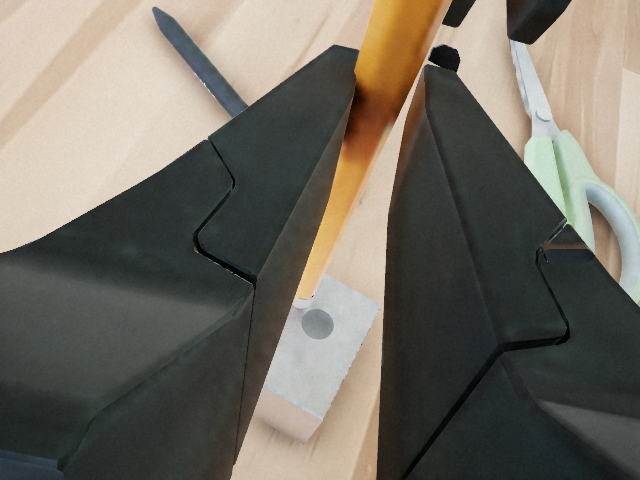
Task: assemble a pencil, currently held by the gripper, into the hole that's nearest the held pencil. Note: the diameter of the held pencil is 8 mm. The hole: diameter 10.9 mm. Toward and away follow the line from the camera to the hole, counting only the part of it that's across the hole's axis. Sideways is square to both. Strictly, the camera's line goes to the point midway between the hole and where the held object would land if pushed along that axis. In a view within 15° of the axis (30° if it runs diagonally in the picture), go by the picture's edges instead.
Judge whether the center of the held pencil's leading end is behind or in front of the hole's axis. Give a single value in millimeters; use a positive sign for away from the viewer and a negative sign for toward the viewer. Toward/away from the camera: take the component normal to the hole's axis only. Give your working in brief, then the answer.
Leading end at x=299, y=300, hole at x=317, y=324
Gap along the axis ≈ 3.3 mm
Pushed straight in, it lands at x=297, y=304
Its miss has a component of 9.2 px away from the viewer
Scale that way ≈ 2.68 px/mm
Offset = 9.2 / 2.68 = 3.4 mm
=> 3.4
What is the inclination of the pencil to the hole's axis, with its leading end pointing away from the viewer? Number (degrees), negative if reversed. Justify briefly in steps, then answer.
Leading end at x=299, y=300
50 mm back along its center line: x=315, y=257
If it were straight, that would be at x=333, y=216
The difference has a component of 40.7 px toward the viewer
At about 3.21 px/mm, that's 40.7 / 3.21 = 12.7 mm
Its top leans asin(12.7 / 50) = 15° that way, so its leading end points away from the viewer
=> 15
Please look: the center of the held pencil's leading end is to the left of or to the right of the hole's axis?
Left
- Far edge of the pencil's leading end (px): x=303, y=291
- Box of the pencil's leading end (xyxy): [289, 290, 309, 310]
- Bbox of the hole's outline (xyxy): [301, 309, 333, 339]
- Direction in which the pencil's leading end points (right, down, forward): [-0.11, 0.31, 0.94]
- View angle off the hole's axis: 27°
